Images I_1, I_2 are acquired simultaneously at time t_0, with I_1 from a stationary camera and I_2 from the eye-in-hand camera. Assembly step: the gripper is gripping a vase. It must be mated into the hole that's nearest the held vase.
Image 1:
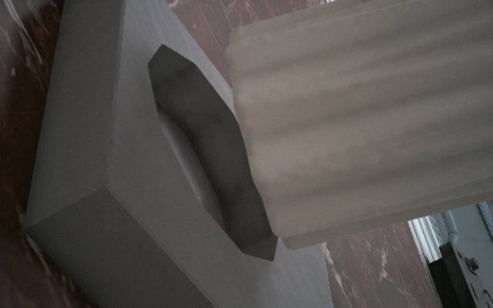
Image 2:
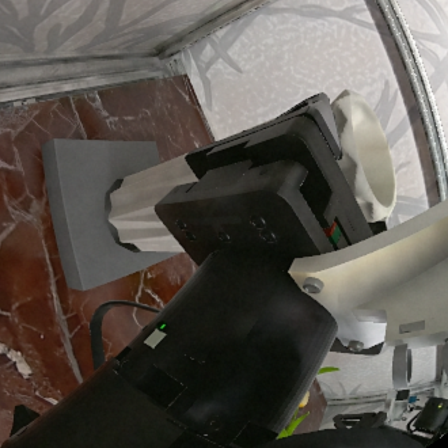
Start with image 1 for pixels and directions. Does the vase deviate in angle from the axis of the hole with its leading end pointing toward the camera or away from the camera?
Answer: toward
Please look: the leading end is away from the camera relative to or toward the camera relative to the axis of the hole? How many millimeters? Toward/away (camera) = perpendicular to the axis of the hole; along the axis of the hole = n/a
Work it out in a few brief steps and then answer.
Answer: Image 1: leading end at [256, 141], hole at [217, 152]
Image 2: leading end at [142, 212], hole at [135, 213]
Let g be the gap along the axis, d the offset away from image 1's camera, and s the offset downward in image 1
s ≈ 3.2 mm
In image 1 it looks 14.2 mm out along the axis: 0.95 g + 0.3 d = 14.2
In image 2 it looks -0.1 mm across the axis (down is positive): 0.87 d - 0.49 s = -0.1
Solving: g = 14.4 mm, d = 1.7 mm
=> 1.7 mm away
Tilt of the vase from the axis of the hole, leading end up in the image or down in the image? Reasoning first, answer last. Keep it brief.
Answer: Leading end at [256, 141]
50 mm back along its center line: [391, 105]
If it were straight, that would be at [378, 76]
The difference has a component of 31.8 px down in the image
At about 2.84 px/mm, that's 31.8 / 2.84 = 11.2 mm
Its rear end leans asin(11.2 / 50) = 13° that way, so its leading end points up in the image
=> up
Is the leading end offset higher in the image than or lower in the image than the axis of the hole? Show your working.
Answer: Leading end at [256, 141], hole at [217, 152]
Gap along the axis ≈ 14.4 mm
Pushed straight in, it lands at [223, 159]
Its miss has a component of 8.8 px down in the image
Scale that way ≈ 2.74 px/mm
Offset = 8.8 / 2.74 = 3.2 mm
=> lower
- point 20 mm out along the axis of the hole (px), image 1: [264, 127]
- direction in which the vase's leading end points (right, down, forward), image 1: [-0.96, 0.25, 0.14]
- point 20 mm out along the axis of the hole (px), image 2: [148, 211]
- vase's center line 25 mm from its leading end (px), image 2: [154, 210]
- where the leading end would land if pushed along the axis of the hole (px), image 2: [133, 213]
